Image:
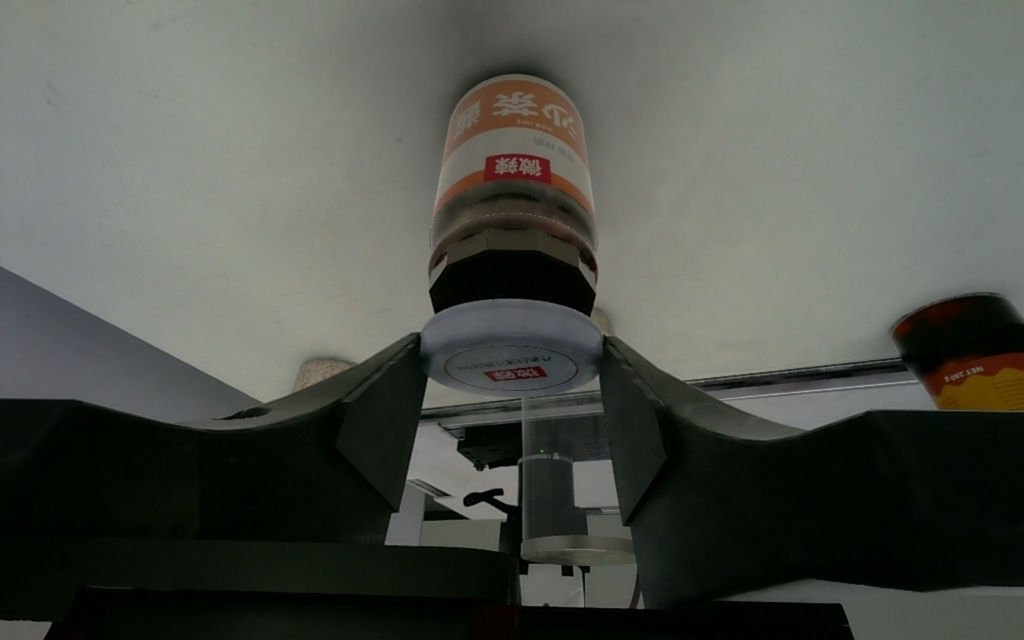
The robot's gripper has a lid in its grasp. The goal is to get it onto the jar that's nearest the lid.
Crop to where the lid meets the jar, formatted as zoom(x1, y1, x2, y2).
zoom(320, 140, 650, 470)
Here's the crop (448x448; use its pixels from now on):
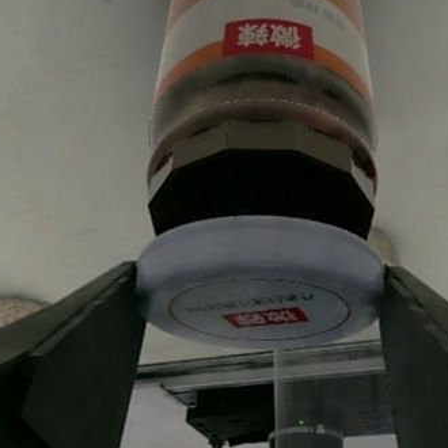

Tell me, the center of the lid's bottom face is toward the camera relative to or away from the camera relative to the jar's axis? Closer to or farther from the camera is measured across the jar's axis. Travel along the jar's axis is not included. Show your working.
Leading end at (260, 273), jar at (260, 225)
Gap along the axis ≈ 6.9 mm
Pushed straight on, it lands at (260, 251)
Its miss has a component of 25.9 px away from the camera
Scale that way ≈ 2.23 px/mm
Offset = 25.9 / 2.23 = 11.6 mm
Answer: Away

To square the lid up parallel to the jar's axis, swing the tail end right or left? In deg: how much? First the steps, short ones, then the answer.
Leading end at (260, 273)
10 mm back along its center line: (259, 310)
If it were straight, that would be at (259, 308)
The difference has a component of 0.4 px right
At about 4.02 px/mm, that's 0.4 / 4.02 = 0.1 mm
Its tail end leans asin(0.1 / 10) = 1° that way, so its leading end points left
Answer: Left, 1 deg

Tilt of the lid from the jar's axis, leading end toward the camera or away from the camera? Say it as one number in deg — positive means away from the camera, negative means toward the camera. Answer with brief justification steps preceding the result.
Leading end at (260, 273)
10 mm back along its center line: (259, 310)
If it were straight, that would be at (259, 308)
The difference has a component of 2.7 px away from the camera
At about 1.89 px/mm, that's 2.7 / 1.89 = 1.4 mm
Its tail end leans asin(1.4 / 10) = 8° that way, so its leading end points toward the camera
Answer: -8
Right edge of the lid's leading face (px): (382, 276)
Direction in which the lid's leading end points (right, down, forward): [0.01, -0.90, 0.44]
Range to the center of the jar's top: 14.4 cm
